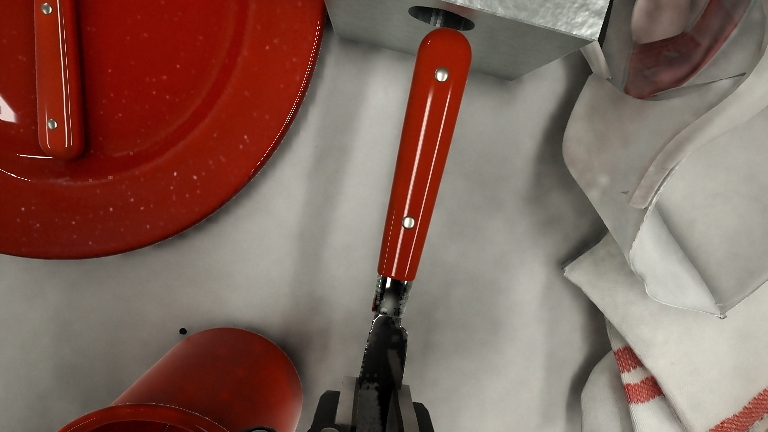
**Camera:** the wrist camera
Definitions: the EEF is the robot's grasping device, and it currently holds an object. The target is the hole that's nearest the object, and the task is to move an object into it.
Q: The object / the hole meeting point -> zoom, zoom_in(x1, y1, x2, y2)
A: zoom_in(310, 0, 630, 320)
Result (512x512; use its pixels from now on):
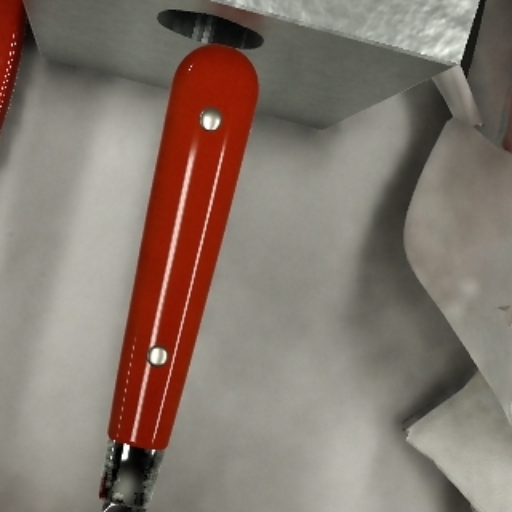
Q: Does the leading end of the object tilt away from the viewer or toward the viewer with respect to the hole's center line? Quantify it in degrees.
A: Away, 4 deg
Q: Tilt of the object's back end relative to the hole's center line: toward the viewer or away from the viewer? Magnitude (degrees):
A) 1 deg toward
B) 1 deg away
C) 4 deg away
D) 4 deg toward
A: D
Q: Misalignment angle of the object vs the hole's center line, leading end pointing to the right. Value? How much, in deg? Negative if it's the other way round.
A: -1
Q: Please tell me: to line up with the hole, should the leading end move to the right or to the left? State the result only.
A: Left
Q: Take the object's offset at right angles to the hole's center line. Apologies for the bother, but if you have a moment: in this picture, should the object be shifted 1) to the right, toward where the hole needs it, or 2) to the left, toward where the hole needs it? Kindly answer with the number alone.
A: 2
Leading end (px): x=224, y=46
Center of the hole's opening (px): x=210, y=30
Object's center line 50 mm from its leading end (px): x=172, y=278
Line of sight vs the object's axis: 68 deg
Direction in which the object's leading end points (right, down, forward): [0.21, -0.97, -0.10]
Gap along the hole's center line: 2.5 mm
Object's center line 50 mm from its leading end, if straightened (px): x=167, y=276
